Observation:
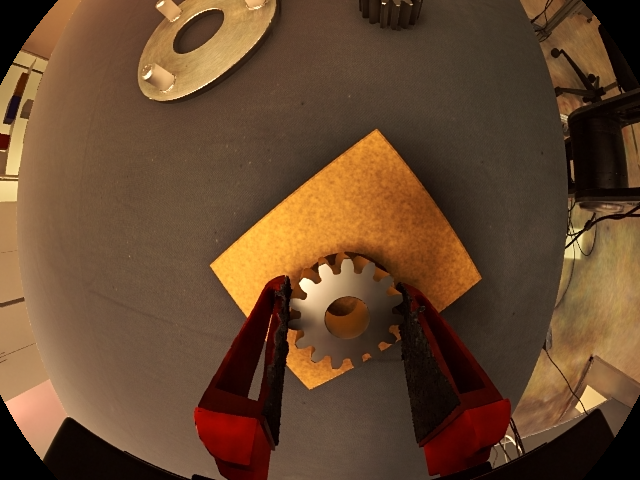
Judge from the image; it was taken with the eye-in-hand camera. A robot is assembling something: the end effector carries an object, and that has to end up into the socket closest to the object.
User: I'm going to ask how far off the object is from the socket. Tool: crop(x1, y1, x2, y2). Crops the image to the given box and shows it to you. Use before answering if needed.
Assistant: crop(240, 180, 460, 400)
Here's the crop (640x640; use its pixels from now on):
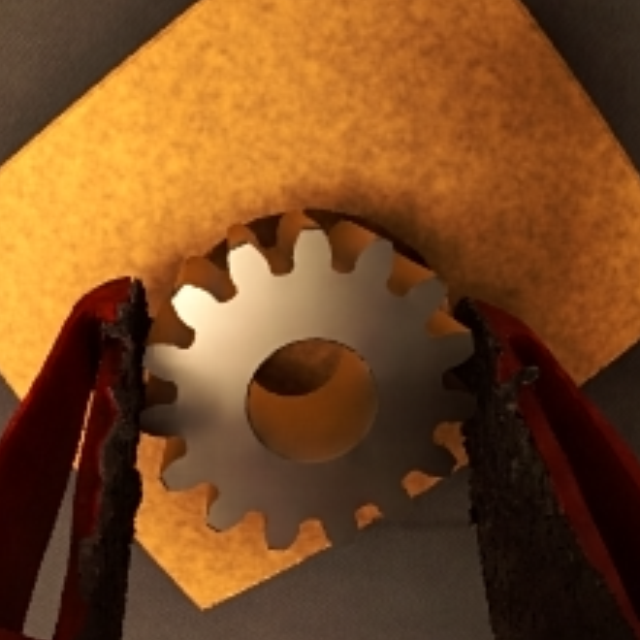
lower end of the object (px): [292, 348]
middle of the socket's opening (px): [311, 351]
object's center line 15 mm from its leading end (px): [303, 377]
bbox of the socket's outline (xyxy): [171, 208, 453, 475]
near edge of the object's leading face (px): [313, 211]
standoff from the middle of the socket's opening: 4.3 mm
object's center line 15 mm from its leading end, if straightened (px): [284, 384]
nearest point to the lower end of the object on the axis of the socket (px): [310, 360]
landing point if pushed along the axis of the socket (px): [294, 339]
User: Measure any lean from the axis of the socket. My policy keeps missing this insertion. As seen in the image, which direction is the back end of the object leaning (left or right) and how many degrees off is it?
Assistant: Right, 9 degrees
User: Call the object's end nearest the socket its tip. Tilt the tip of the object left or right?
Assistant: Right
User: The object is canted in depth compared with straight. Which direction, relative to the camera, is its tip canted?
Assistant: Away from the camera
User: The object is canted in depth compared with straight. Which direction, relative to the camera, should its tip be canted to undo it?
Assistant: Toward the camera
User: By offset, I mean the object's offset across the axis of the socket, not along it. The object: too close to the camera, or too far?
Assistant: Too close
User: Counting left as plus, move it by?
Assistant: -2.9 mm
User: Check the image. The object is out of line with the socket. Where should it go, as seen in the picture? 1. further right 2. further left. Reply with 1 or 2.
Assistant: 1
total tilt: 10 deg
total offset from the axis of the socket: 3.3 mm
